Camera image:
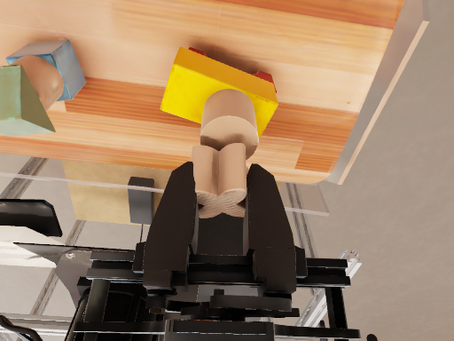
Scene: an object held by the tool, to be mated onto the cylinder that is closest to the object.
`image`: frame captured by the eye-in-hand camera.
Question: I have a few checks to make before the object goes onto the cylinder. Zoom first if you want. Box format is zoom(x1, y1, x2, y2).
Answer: zoom(170, 80, 320, 230)
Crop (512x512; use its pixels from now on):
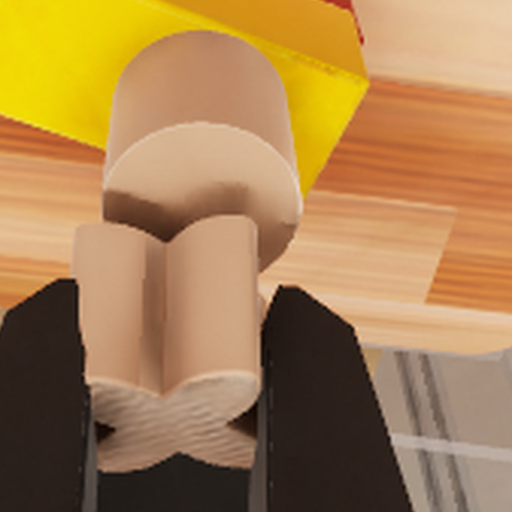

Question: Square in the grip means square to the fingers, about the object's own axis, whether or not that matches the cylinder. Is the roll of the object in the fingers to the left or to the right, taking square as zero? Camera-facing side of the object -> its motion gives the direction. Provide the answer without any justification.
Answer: Left

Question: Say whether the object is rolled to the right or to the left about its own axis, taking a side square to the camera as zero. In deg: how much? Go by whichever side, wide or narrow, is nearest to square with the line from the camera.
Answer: Left, 9°

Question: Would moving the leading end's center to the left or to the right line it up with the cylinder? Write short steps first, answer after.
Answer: Leading end at [176, 274], cylinder at [201, 212]
Gap along the axis ≈ 5.3 mm
Pushed straight on, it lands at [176, 252]
Its miss has a component of 24.2 px to the left
Scale that way ≈ 6.94 px/mm
Offset = 24.2 / 6.94 = 3.5 mm
Answer: Right

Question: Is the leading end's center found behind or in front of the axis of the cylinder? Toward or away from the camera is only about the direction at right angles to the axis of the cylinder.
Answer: Behind

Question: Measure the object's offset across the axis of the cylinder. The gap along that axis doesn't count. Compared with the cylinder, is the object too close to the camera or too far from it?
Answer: Too far

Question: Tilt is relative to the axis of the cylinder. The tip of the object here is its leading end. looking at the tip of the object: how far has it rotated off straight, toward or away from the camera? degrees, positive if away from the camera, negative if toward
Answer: -16°

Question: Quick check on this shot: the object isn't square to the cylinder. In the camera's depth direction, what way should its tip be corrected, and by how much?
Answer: Away from the camera, 16°

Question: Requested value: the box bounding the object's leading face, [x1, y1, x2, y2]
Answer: [69, 209, 271, 330]

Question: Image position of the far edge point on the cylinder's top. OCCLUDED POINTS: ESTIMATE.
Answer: [200, 292]

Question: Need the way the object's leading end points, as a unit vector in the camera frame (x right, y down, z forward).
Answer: [0.01, -0.82, 0.57]

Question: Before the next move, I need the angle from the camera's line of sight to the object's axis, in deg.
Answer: 53°

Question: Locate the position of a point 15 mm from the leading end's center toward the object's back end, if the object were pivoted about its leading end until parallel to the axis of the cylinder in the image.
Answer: [175, 344]

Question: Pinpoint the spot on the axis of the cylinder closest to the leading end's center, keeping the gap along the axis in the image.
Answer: [201, 234]
